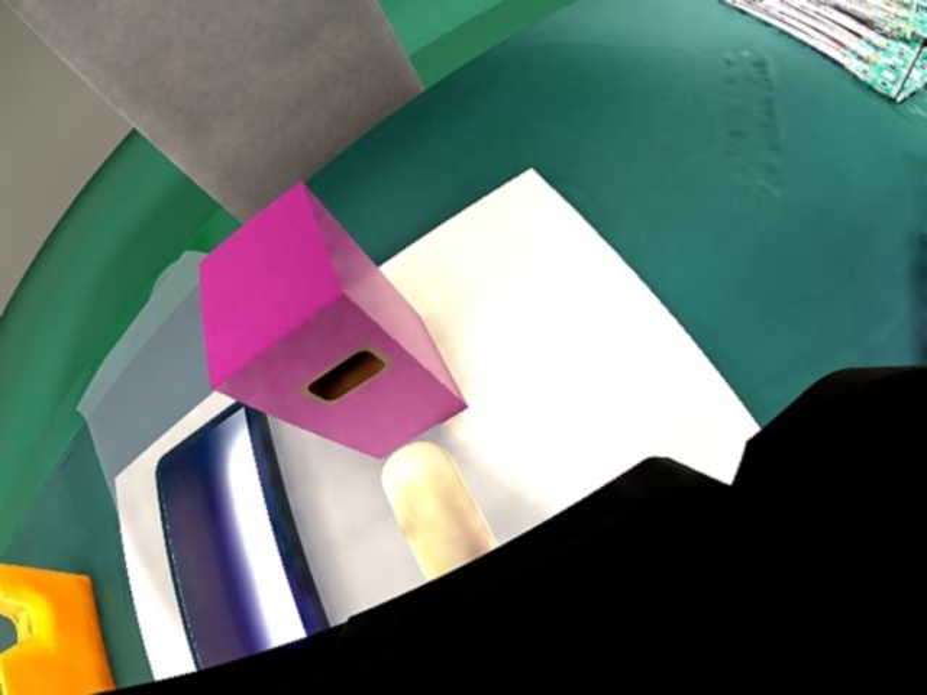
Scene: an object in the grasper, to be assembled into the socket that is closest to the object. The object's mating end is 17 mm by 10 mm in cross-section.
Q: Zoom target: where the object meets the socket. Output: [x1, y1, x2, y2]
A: [200, 250, 490, 540]
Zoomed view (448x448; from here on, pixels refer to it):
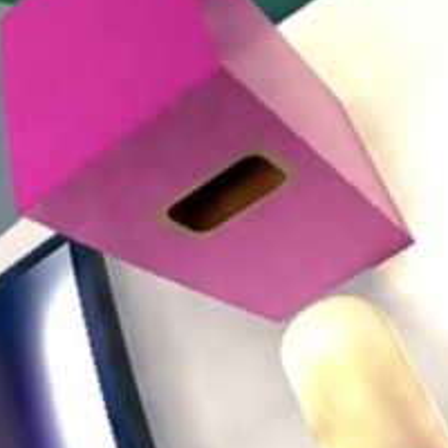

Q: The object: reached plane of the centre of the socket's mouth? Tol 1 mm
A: No

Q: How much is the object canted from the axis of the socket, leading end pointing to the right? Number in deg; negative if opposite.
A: -0.6

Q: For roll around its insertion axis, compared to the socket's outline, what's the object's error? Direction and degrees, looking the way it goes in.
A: Clockwise 5.4°

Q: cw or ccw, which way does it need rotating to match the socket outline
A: ccw

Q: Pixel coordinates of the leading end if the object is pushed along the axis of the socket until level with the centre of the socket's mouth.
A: (270, 191)

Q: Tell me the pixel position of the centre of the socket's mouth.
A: (226, 196)

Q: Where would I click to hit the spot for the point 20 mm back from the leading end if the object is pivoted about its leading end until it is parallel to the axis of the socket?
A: (376, 425)

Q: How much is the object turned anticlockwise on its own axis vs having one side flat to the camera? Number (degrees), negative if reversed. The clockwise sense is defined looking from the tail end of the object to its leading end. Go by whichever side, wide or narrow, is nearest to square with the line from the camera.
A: 12.6

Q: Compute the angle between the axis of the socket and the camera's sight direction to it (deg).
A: 57.0°

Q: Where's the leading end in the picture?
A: (321, 308)

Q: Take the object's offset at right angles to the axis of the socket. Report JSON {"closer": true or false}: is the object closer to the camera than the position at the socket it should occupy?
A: {"closer": false}

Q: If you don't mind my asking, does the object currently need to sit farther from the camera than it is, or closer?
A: closer

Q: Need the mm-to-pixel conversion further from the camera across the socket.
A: 3.4

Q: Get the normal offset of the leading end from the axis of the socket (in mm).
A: 8 mm
